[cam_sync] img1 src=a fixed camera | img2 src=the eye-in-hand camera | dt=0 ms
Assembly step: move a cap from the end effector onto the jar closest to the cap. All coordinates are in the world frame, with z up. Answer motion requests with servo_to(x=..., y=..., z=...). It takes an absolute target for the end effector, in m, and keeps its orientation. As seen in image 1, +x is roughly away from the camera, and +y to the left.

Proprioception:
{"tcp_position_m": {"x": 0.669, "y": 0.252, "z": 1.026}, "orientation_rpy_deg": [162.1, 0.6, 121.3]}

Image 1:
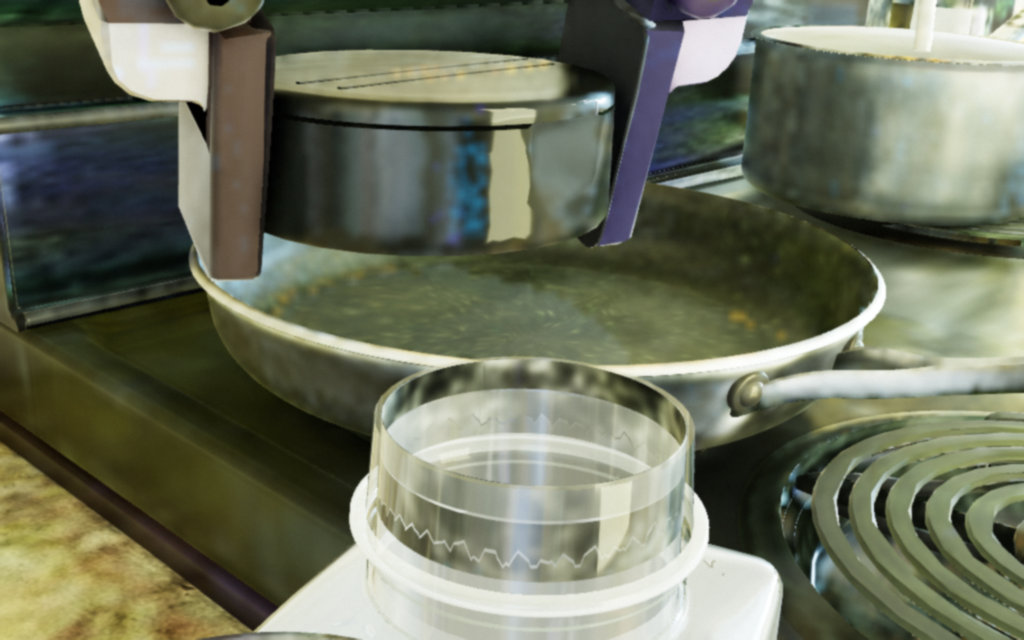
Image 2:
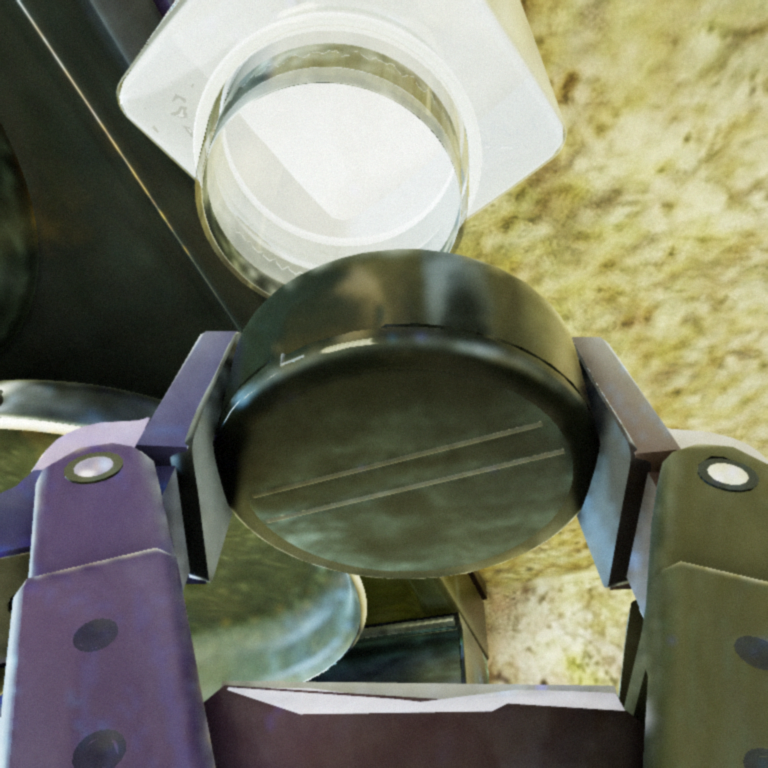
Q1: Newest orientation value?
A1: [162.1, 0.6, 121.3]
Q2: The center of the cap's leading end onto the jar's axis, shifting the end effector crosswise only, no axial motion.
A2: servo_to(x=0.664, y=0.234, z=1.026)
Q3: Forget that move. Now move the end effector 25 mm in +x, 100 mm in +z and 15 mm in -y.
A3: servo_to(x=0.694, y=0.237, z=1.126)
